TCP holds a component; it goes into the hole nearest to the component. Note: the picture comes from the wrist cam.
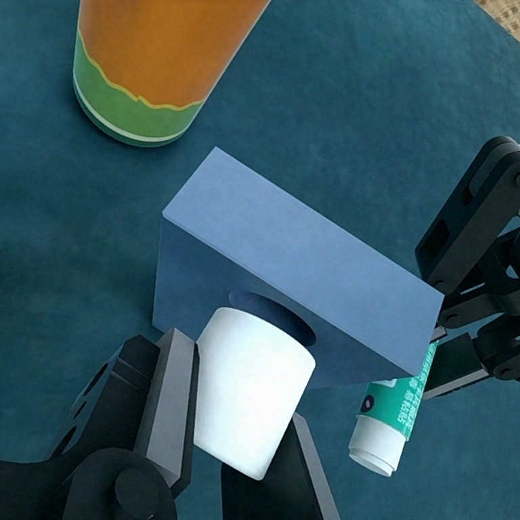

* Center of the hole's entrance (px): (271, 319)
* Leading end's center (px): (264, 338)
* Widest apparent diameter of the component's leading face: 113 px
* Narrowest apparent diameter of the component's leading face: 29 px
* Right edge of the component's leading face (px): (313, 366)
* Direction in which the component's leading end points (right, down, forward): [0.47, -0.78, 0.41]
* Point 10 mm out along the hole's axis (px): (253, 352)
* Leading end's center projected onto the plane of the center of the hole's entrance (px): (282, 305)
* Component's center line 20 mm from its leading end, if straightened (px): (218, 424)
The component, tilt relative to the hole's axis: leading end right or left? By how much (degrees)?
Right, 0.1°
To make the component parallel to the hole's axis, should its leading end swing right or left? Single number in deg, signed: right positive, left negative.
-0.1
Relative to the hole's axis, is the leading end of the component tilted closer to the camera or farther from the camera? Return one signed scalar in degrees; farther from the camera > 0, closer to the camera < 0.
-1.6
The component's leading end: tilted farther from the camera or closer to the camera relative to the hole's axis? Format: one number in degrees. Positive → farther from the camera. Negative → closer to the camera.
-1.6
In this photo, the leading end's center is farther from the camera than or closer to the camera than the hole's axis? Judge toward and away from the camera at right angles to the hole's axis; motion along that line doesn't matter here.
Closer
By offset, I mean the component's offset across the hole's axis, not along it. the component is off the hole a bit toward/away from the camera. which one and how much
toward, 12.9 mm
